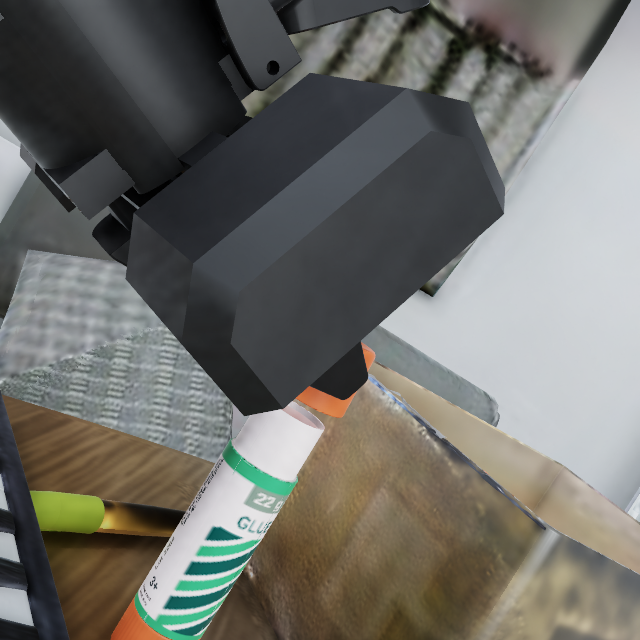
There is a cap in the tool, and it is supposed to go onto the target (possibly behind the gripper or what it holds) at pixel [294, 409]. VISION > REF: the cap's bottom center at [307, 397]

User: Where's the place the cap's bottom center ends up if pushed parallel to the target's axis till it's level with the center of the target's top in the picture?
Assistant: [298, 411]
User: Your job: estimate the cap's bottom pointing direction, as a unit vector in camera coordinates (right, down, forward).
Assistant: [-0.48, 0.87, 0.08]
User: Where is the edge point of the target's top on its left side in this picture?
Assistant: [264, 391]
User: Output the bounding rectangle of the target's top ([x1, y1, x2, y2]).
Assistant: [264, 390, 325, 429]
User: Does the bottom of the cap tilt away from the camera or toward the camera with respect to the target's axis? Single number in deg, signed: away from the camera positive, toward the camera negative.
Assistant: 0
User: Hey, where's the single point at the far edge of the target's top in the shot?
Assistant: [298, 404]
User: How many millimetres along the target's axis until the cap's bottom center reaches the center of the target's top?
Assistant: 6 mm
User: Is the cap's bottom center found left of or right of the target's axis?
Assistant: right
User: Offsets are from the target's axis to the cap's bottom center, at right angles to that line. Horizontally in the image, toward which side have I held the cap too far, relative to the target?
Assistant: The right.
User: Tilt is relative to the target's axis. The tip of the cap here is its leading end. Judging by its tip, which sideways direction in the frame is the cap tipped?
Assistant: Right
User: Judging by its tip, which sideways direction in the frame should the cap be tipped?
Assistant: Left
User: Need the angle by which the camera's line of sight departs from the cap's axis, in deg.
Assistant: 80°
